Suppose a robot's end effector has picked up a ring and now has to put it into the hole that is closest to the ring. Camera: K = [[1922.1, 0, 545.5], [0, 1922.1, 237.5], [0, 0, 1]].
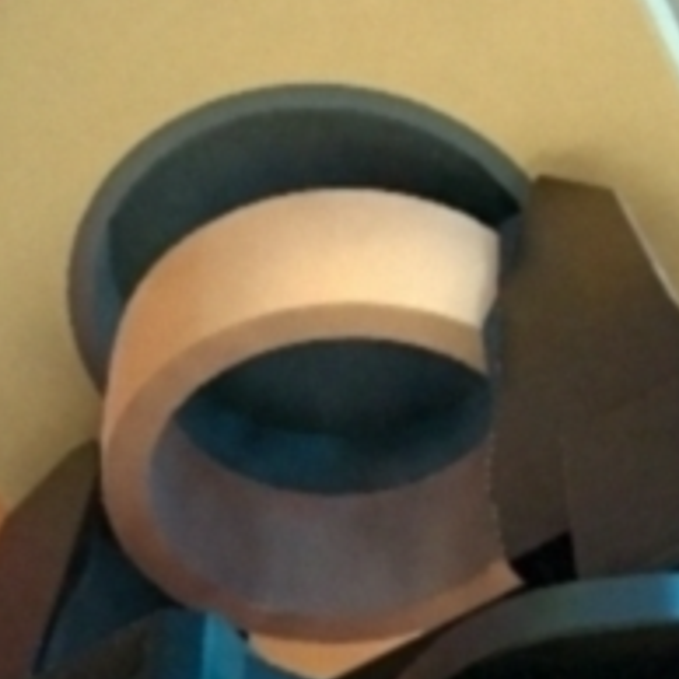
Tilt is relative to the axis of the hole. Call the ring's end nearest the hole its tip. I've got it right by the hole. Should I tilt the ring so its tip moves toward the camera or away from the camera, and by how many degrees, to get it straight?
Tip away from the camera, 6°

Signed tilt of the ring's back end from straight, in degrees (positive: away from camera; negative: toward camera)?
+6°

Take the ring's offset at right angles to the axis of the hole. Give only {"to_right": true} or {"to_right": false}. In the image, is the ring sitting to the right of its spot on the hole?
{"to_right": true}

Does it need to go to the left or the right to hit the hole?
left

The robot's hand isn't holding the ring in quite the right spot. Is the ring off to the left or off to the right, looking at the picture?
It's off to the right.

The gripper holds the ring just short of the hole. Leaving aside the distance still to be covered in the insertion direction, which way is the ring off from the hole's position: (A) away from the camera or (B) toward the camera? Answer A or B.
A

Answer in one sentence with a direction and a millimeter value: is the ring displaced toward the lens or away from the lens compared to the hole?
It is displaced 2 mm away from the lens.

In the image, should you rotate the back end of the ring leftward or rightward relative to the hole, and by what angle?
Leftward, 5°
